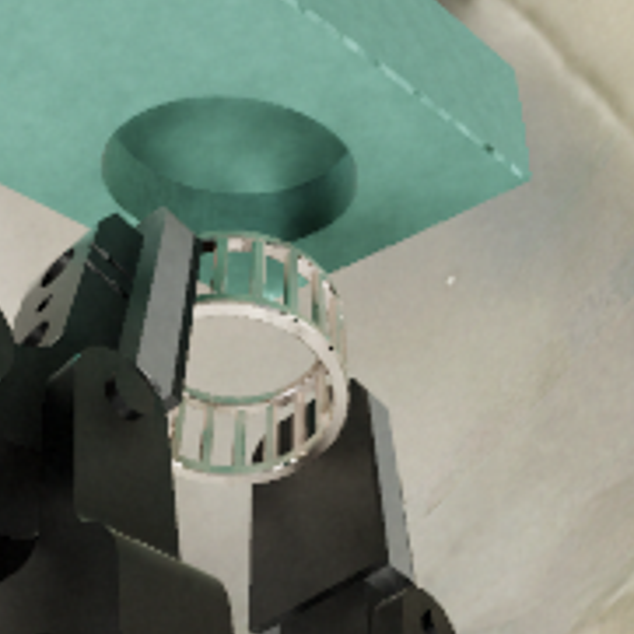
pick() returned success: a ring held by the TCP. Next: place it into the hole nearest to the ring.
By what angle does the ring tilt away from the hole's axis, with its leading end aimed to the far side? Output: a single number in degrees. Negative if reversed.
+27

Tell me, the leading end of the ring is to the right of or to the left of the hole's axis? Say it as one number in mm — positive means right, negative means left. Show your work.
Leading end at (233, 324), hole at (228, 180)
Gap along the axis ≈ 16.9 mm
Pushed straight in, it lands at (240, 229)
Its miss has a component of 14.9 px right
Scale that way ≈ 6.49 px/mm
Offset = 14.9 / 6.49 = 2.3 mm
Answer: +2.3

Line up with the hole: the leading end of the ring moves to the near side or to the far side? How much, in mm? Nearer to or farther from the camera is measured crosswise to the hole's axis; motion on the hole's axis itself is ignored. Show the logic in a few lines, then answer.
Leading end at (233, 324), hole at (228, 180)
Gap along the axis ≈ 16.9 mm
Pushed straight in, it lands at (240, 229)
Its miss has a component of 48.3 px to the far side
Scale that way ≈ 3.6 px/mm
Offset = 48.3 / 3.6 = 13.4 mm
Answer: Near side, 13.4 mm
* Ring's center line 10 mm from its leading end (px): (230, 365)
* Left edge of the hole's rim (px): (100, 171)
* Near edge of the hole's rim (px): (233, 96)
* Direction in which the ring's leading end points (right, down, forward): [0.07, -0.51, 0.85]
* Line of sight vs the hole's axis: 55°
